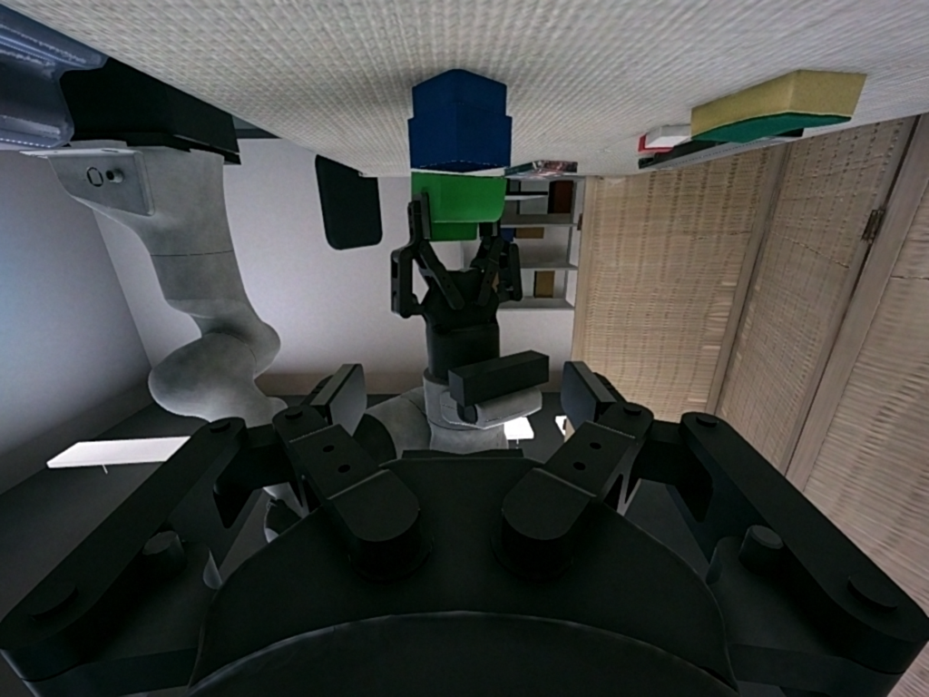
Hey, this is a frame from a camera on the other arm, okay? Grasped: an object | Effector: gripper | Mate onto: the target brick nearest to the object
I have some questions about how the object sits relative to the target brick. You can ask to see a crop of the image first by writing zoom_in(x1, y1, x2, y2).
zoom_in(360, 60, 570, 270)
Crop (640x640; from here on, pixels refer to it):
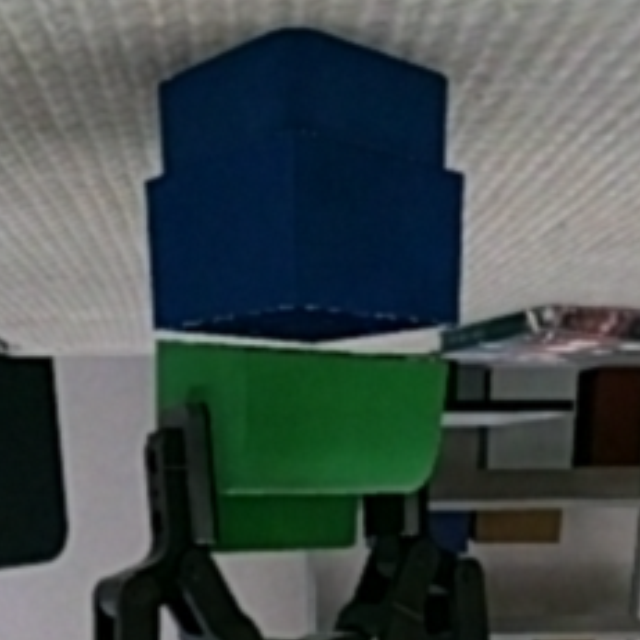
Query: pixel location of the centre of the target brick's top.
(305, 327)
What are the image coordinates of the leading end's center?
(297, 350)
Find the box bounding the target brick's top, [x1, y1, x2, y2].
[152, 305, 460, 344]
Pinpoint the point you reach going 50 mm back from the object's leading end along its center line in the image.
(288, 529)
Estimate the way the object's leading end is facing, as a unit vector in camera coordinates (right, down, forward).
[0.06, -0.88, -0.46]
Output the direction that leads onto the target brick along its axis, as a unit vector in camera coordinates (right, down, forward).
[-0.01, -0.93, -0.36]
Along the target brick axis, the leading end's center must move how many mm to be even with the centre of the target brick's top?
6 mm
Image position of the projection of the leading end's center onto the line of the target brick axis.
(305, 350)
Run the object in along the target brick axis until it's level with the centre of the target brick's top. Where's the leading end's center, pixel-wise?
(297, 327)
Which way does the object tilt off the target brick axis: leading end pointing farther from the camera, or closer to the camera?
Closer
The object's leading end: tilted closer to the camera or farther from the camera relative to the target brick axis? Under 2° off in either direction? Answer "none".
Closer
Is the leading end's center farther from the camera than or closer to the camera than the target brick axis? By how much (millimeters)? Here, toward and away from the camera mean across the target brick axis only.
Can't tell exactly from this view: somewhere between 12 mm closer and 14 mm farther. A closer look or another angle would help.
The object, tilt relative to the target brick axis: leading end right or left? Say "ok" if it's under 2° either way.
Right
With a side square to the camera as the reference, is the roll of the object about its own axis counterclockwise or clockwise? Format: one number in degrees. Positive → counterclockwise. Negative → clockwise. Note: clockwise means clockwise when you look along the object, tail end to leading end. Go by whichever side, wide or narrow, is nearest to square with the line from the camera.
-29
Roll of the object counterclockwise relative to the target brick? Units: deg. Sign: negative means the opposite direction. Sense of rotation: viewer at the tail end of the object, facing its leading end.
13
